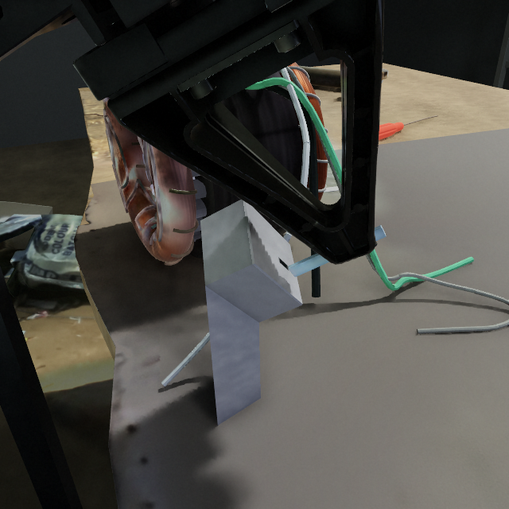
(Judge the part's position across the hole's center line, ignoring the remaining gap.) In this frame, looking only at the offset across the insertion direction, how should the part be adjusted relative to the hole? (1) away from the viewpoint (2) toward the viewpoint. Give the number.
1

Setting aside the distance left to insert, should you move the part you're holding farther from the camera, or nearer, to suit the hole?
Farther

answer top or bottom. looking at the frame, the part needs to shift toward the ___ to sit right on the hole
top
